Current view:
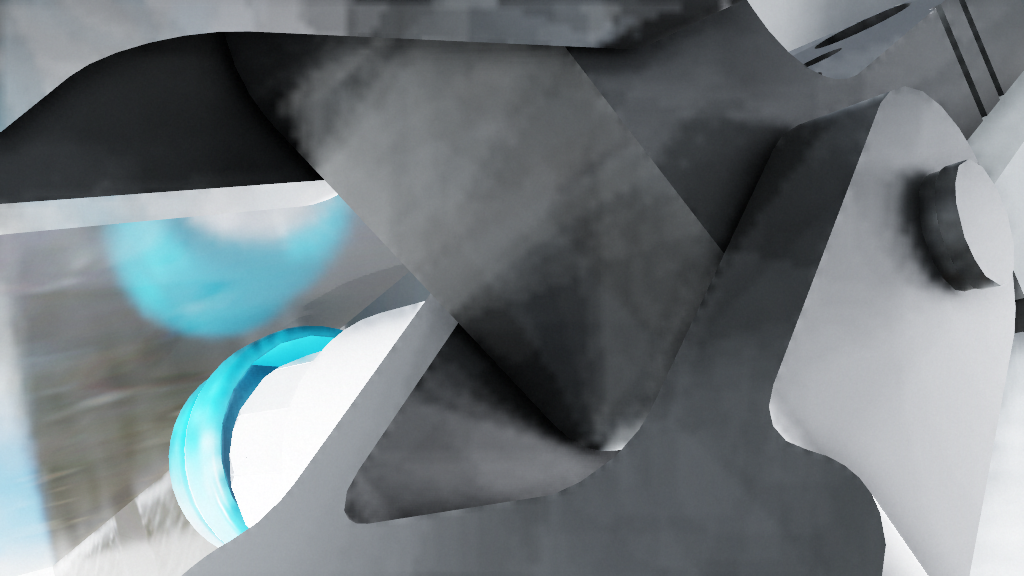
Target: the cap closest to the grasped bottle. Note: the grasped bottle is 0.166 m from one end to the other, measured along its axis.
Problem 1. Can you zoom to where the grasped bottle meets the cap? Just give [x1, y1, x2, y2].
[130, 146, 560, 576]
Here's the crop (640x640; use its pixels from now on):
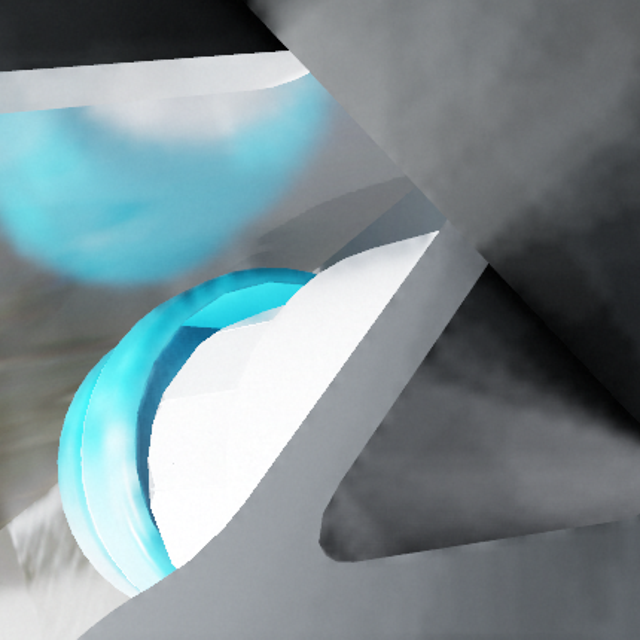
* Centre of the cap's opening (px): (292, 444)
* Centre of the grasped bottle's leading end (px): (295, 466)
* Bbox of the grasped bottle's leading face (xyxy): [147, 309, 428, 626]
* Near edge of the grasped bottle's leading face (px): (146, 498)
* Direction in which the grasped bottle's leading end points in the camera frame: [-0.60, 0.15, 0.79]
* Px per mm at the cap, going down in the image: 9.4
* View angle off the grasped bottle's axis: 28°
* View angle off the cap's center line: 28°
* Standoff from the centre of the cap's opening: 2.5 mm
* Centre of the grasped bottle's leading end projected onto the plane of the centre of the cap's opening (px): (285, 468)
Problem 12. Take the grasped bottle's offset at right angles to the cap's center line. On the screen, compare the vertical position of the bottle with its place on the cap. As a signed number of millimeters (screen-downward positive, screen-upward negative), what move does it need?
-2.3 mm
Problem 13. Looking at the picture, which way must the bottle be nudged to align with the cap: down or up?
Up
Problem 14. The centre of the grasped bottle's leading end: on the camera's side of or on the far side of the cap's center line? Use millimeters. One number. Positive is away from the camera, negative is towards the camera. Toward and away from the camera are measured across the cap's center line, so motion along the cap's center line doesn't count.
-1.4
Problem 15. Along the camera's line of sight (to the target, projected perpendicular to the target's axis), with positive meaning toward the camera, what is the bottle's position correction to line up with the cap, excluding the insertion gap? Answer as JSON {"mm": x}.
{"mm": -1.4}
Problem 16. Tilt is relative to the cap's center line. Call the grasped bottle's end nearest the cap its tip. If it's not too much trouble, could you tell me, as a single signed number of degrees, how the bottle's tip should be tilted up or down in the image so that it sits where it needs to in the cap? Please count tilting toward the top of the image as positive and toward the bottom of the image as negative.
-3°
